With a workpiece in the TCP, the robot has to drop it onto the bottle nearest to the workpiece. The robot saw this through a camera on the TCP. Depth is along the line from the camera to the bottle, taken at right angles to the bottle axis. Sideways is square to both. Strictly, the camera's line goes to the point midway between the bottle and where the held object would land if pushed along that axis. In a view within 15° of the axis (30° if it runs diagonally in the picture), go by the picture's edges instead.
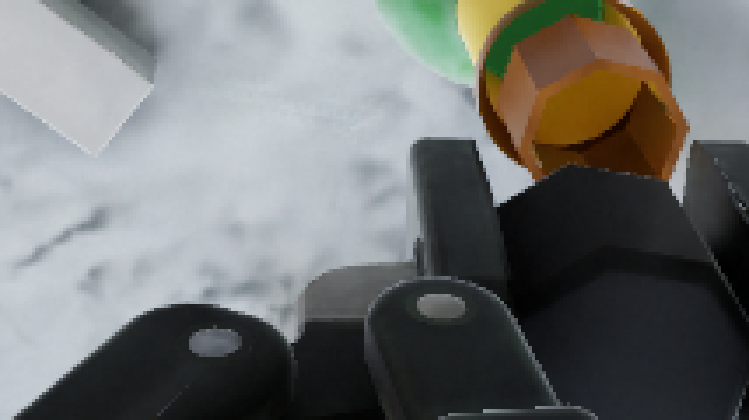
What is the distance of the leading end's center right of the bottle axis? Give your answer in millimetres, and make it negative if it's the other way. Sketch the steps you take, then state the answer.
Leading end at [582, 269], bottle at [604, 139]
Gap along the axis ≈ 32.2 mm
Pushed straight on, it lands at [530, 153]
Its miss has a component of 71.9 px left
Scale that way ≈ 7.93 px/mm
Offset = 71.9 / 7.93 = 9.1 mm
Answer: -9.1
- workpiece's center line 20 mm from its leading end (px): [622, 369]
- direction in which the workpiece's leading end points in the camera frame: [-0.06, -0.41, 0.91]
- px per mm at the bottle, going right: 7.9
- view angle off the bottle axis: 26°
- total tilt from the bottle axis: 2°
